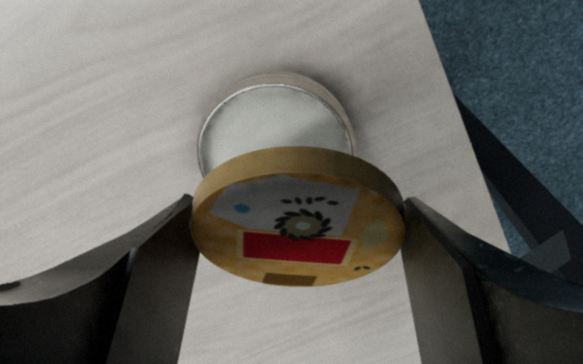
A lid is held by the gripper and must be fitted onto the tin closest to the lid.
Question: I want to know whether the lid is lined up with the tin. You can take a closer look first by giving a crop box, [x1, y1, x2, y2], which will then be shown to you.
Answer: [100, 4, 460, 364]
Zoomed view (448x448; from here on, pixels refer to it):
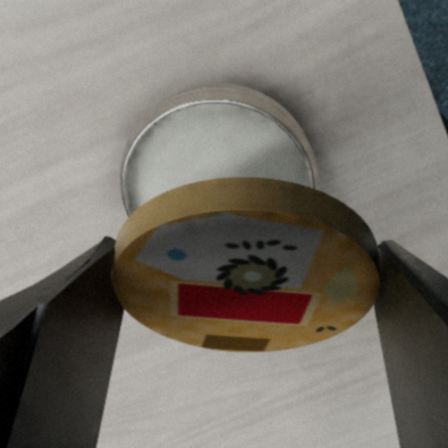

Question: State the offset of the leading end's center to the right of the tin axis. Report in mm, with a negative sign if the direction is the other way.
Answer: +10.6

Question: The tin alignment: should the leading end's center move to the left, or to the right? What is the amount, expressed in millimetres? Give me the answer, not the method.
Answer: left, 10.6 mm

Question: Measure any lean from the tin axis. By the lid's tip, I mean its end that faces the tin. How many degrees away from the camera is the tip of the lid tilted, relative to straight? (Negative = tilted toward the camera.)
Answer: -22°

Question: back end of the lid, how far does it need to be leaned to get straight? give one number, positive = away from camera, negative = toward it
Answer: -22°

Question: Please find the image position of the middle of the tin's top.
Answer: (217, 194)

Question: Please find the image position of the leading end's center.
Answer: (245, 265)

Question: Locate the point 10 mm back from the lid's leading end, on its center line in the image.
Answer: (245, 297)

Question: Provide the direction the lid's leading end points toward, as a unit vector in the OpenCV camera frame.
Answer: [0.03, -0.78, 0.63]

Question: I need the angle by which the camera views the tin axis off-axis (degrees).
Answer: 26 degrees

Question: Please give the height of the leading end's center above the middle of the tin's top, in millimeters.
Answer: 42.9 mm

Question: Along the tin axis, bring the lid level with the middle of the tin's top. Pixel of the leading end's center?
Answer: (248, 196)

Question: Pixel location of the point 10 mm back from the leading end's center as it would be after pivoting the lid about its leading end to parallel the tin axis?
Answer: (244, 287)

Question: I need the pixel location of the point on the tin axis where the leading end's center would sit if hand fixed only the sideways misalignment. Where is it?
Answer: (206, 263)
